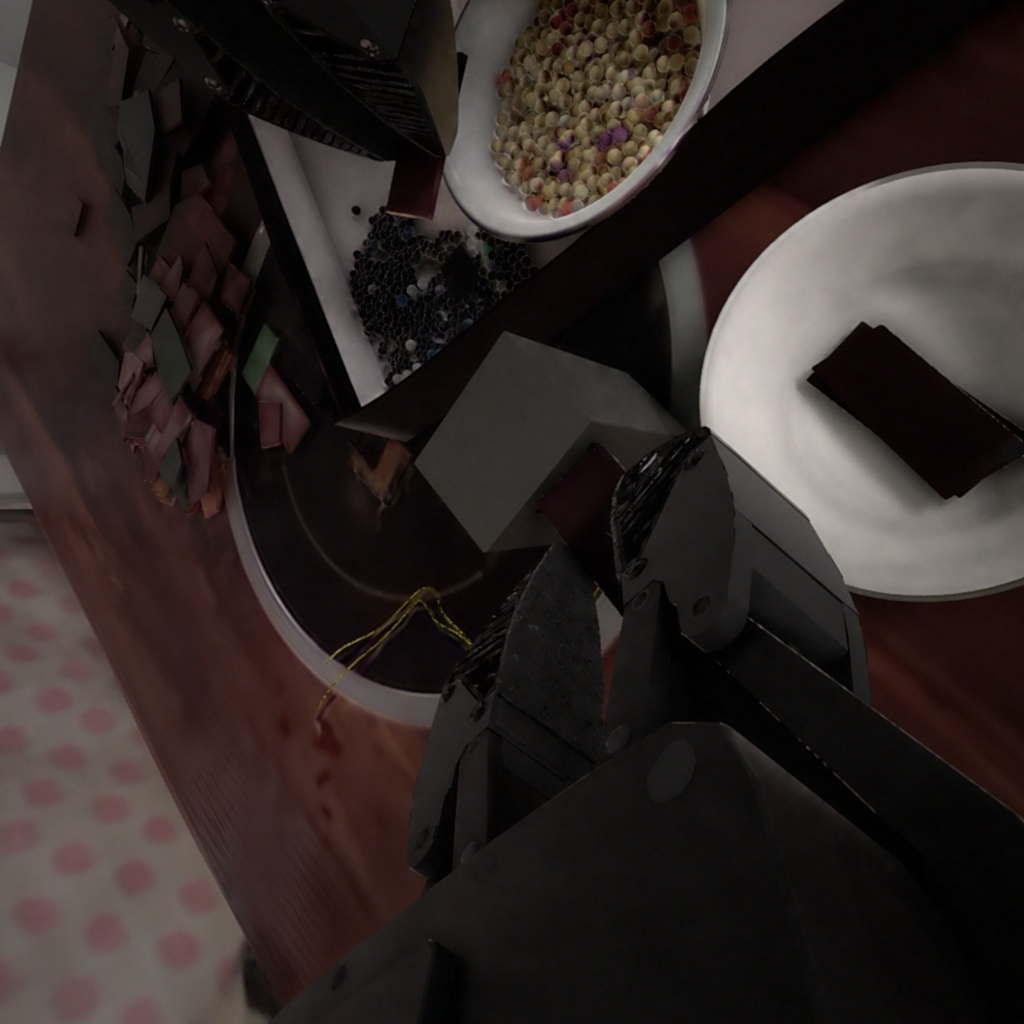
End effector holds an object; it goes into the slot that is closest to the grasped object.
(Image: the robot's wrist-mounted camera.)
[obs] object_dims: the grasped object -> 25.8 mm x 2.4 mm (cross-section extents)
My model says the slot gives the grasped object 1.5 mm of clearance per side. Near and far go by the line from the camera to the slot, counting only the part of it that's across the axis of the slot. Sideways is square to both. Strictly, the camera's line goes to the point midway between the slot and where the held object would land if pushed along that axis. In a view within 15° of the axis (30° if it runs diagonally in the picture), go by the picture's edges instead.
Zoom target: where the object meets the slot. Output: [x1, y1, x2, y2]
[470, 380, 640, 550]
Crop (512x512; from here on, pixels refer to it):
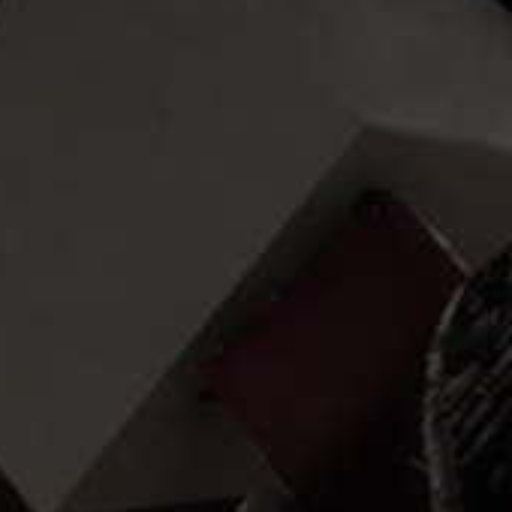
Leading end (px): [297, 282]
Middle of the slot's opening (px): [289, 298]
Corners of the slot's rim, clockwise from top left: [366, 186], [392, 190], [219, 400], [190, 401]
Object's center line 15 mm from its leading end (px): [388, 395]
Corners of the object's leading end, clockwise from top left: [194, 368], [393, 187], [402, 194], [204, 373]
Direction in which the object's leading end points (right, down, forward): [-0.52, -0.73, 0.45]
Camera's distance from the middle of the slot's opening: 19.8 cm
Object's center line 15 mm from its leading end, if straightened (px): [398, 392]
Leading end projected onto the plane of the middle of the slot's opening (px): [286, 269]
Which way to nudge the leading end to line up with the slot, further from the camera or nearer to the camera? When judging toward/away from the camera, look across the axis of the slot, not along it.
Further
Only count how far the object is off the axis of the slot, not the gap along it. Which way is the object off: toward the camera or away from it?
Toward the camera, 5.8 mm.
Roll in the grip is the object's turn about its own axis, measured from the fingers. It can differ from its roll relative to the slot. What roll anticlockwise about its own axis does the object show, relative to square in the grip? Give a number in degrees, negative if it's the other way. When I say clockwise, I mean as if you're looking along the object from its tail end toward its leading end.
-10.5
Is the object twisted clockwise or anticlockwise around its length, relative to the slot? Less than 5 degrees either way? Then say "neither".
Clockwise
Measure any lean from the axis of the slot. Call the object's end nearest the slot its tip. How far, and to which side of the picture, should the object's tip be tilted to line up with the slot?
3.3° to the left
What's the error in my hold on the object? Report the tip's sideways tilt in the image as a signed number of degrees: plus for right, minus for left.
3.3°
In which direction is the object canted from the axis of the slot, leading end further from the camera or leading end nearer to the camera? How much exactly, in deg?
Further, 3.5 degrees
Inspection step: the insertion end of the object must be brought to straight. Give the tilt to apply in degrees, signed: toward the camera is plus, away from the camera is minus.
3.5°
